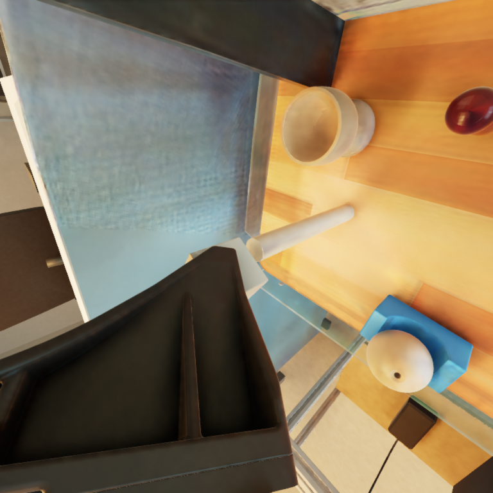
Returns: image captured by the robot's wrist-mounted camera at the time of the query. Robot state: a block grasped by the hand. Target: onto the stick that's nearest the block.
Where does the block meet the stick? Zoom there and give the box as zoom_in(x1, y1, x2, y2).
zoom_in(180, 190, 290, 300)
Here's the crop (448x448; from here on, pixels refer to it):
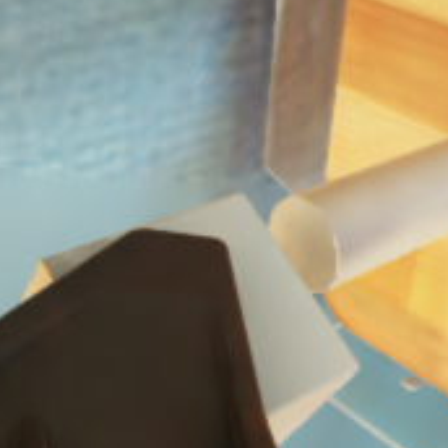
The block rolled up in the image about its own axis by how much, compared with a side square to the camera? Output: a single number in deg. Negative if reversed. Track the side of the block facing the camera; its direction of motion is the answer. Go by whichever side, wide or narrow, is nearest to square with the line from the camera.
15.5
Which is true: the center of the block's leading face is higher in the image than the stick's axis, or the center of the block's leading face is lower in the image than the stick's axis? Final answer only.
lower
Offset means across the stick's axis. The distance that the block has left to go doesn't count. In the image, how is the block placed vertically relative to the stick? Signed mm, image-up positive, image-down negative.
-8 mm
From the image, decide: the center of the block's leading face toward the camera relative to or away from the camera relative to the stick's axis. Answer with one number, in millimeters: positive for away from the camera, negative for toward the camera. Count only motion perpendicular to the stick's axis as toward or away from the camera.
-2
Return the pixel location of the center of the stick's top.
(301, 245)
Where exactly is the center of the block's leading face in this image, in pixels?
(256, 328)
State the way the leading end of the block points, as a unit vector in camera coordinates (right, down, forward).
[0.74, -0.28, 0.62]
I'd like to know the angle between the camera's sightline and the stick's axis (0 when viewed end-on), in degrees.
50.4 degrees
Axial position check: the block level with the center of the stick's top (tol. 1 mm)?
no
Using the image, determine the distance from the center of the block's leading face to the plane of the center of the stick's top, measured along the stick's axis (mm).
15 mm
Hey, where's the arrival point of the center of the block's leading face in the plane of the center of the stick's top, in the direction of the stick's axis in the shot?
(331, 293)
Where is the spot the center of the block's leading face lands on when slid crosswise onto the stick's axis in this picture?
(225, 277)
